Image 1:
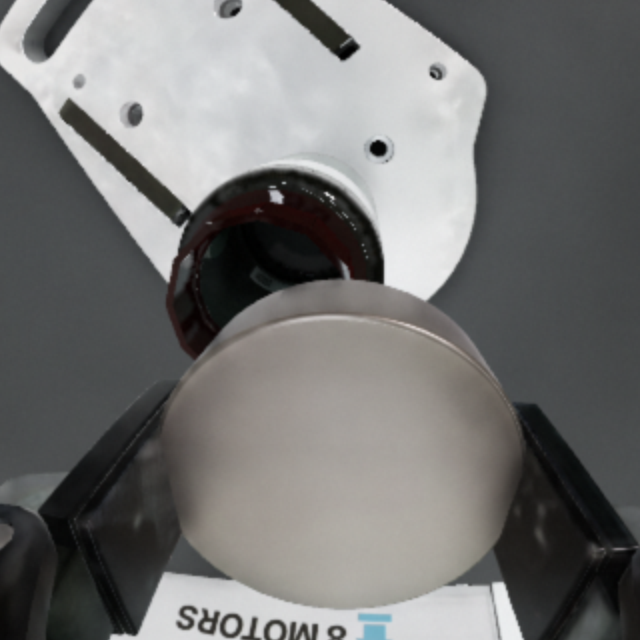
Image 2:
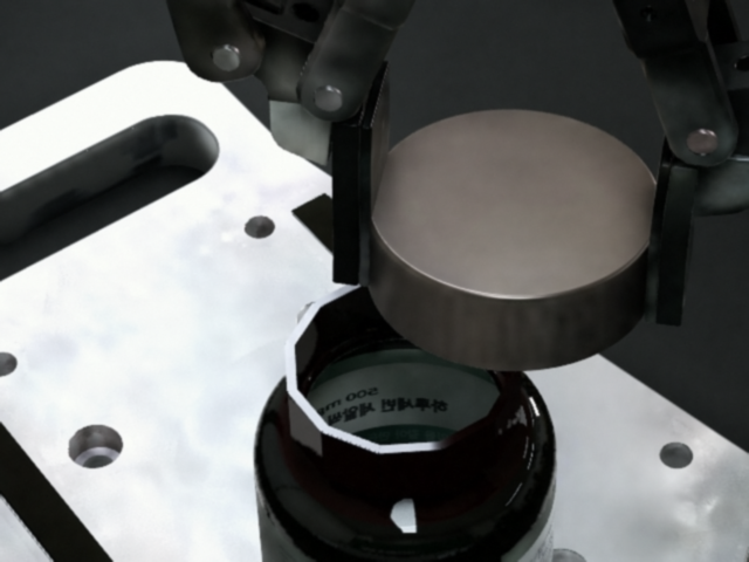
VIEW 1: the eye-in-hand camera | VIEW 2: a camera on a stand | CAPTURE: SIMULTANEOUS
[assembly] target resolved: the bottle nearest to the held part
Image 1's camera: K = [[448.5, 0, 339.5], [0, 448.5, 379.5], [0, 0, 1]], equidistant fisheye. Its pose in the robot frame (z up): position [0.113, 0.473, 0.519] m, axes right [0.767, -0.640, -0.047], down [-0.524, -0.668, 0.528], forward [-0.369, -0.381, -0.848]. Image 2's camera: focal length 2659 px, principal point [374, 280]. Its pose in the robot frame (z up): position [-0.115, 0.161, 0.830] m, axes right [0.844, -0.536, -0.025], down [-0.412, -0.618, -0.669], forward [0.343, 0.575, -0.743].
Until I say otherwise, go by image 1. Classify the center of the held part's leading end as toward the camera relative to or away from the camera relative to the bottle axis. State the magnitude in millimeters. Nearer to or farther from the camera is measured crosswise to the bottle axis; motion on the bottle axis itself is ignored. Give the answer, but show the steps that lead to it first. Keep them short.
Image 1: leading end at [342, 433], bottle at [257, 310]
Image 2: leading end at [510, 272], bottle at [402, 360]
Let g be the gap along the axis, d the offset away from image 1's camera, and s the offset to the right in image 1
s ≈ 23.2 mm
In image 1 it looks 11.9 mm out along the axis: 0.44 g + 0.87 d - 0.21 s = 11.9
In image 2 it looks 16.0 mm out along the axis: 0.65 g - 0.69 d - 0.32 s = 16.0
Solving: g = 36.8 mm, d = 0.7 mm
Answer: away, 0.7 mm
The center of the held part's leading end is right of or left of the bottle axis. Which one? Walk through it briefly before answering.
Leading end at [342, 433], bottle at [257, 310]
Gap along the axis ≈ 36.8 mm
Pushed straight on, it lands at [348, 338]
Its miss has a component of 95.6 px right
Scale that way ≈ 4.12 px/mm
Offset = 95.6 / 4.12 = 23.2 mm
Answer: right
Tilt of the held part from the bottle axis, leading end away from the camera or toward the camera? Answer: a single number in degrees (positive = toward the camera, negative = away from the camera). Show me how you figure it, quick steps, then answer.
If it were straight, the held part would be seen about 39° from end-on
It's seen about 32° from end-on
Its rear end leans 39 - 32 = 7° toward the camera, so its leading end points away from the camera
Answer: -7
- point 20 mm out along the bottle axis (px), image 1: [237, 349]
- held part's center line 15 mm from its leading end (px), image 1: [338, 487]
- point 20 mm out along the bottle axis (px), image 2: [400, 294]
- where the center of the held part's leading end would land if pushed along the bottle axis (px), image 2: [507, 396]
